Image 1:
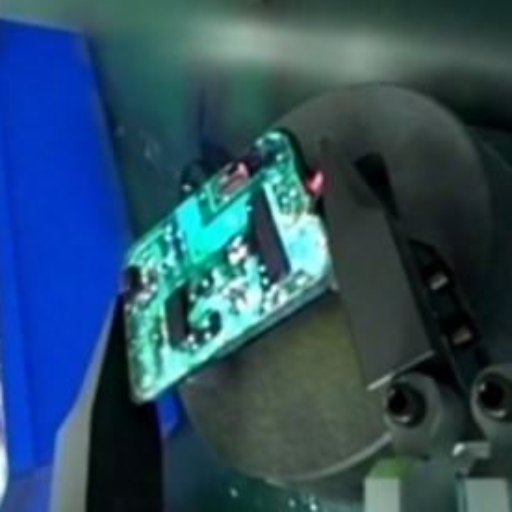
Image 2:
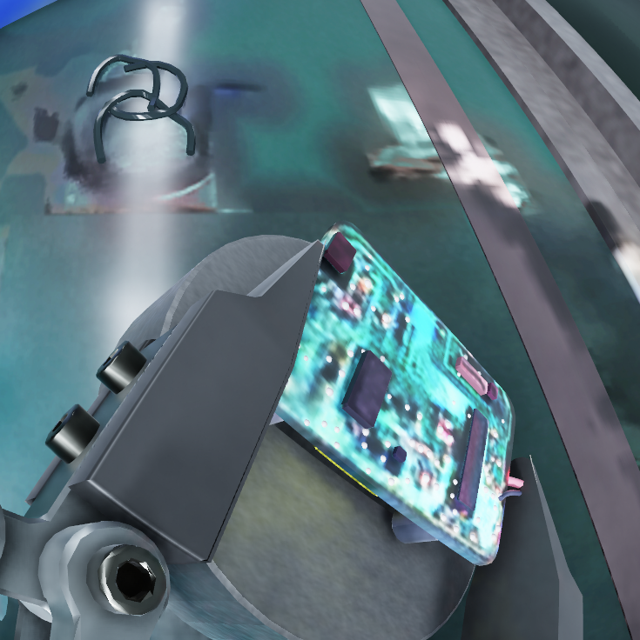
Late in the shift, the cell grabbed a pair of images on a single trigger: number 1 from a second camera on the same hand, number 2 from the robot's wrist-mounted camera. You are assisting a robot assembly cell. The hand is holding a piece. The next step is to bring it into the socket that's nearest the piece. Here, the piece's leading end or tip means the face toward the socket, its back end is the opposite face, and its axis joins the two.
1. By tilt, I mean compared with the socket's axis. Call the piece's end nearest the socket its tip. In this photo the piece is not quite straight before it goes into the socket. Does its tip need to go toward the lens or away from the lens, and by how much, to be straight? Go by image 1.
Toward the lens, 6°
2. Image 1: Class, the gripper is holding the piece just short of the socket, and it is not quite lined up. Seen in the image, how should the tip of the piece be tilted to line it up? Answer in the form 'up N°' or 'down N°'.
down 4°
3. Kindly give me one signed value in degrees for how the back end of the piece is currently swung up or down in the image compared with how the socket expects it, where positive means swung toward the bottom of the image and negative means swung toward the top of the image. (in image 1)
+4°
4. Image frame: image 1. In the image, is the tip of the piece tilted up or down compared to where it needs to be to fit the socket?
up
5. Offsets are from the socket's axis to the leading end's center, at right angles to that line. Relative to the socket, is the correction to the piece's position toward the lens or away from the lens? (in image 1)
Away from the lens
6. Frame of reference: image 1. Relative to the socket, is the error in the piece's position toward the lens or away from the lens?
Toward the lens
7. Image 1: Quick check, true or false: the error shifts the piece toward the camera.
True
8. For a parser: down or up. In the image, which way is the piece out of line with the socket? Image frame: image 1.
down
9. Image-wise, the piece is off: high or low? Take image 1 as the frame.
Low
